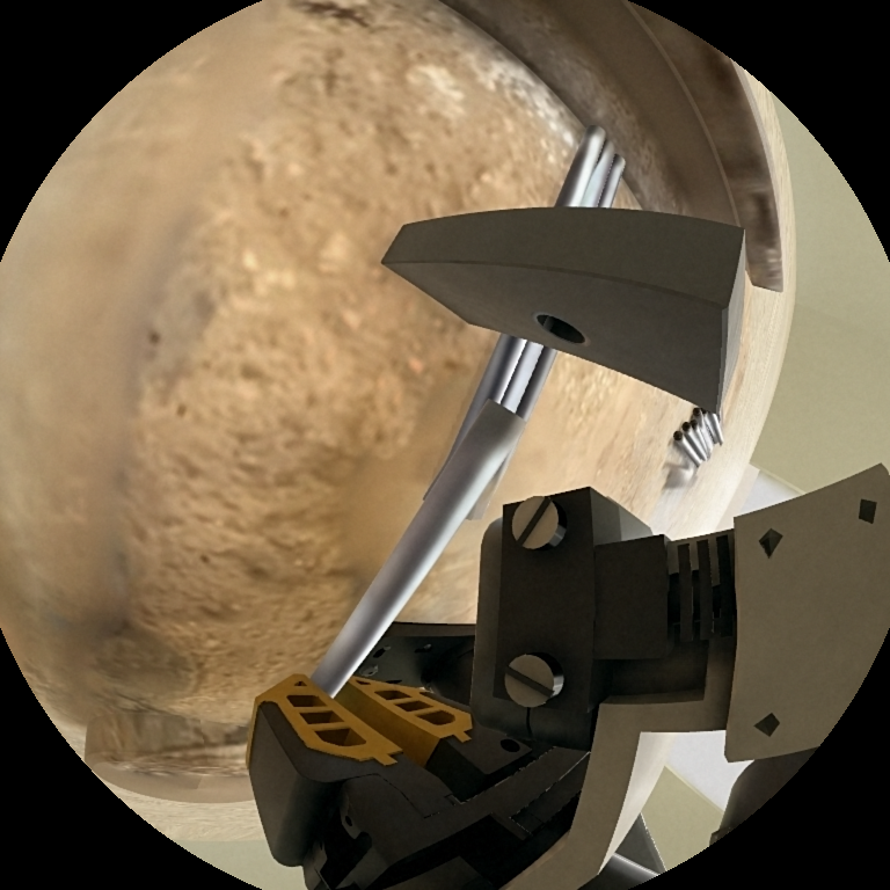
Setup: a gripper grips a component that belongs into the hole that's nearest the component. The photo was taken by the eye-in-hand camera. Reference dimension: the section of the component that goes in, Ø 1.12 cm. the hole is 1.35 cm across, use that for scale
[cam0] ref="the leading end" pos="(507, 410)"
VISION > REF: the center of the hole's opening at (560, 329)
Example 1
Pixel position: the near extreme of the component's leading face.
(508, 409)

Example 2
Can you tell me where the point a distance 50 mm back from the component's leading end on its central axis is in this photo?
(405, 568)

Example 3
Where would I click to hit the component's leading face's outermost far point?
(507, 412)

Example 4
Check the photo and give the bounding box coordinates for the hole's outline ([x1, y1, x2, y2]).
[536, 314, 584, 343]

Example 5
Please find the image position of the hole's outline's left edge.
(536, 316)

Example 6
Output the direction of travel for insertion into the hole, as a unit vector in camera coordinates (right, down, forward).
[0.46, -0.87, -0.16]

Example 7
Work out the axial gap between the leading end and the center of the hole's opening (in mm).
25.0 mm

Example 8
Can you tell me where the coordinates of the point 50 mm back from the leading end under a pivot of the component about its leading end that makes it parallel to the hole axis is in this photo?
(418, 571)

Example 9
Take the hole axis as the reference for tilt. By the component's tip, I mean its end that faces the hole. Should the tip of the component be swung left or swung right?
It should be swung left.

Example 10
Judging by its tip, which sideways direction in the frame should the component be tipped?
Left

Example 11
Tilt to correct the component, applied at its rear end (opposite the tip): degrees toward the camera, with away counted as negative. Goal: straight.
-3.0°

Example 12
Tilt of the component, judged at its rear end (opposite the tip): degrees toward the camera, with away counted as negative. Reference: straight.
3.0°

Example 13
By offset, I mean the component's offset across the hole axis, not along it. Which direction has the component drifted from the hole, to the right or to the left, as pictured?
It has drifted to the left.

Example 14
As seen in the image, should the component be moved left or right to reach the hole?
Right
